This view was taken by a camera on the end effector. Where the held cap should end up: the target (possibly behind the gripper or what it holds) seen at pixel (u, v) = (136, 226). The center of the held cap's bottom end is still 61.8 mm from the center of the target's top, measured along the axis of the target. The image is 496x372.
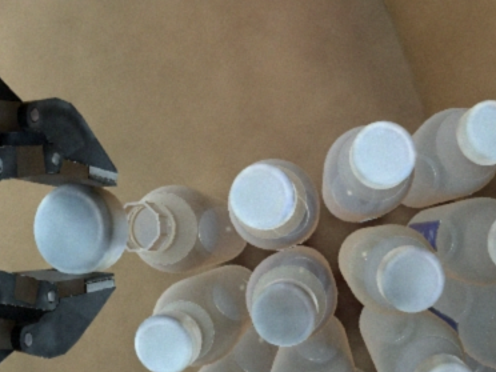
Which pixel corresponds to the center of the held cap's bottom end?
(90, 228)
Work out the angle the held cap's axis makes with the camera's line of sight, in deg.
25.1 degrees
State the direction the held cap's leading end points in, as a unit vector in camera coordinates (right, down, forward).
[-0.04, 0.07, 1.00]
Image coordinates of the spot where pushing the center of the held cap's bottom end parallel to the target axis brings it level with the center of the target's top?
(147, 230)
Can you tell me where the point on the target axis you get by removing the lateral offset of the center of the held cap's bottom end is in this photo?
(77, 223)
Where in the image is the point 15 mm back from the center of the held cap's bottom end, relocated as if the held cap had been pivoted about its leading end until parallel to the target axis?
(71, 228)
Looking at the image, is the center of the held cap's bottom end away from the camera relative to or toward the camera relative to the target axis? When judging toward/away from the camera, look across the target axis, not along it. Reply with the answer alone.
toward
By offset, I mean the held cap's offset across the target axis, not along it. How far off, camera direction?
6.3 mm too close to the camera.
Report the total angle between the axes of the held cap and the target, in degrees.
3.3 degrees
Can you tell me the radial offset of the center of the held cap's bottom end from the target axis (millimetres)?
6.5 mm
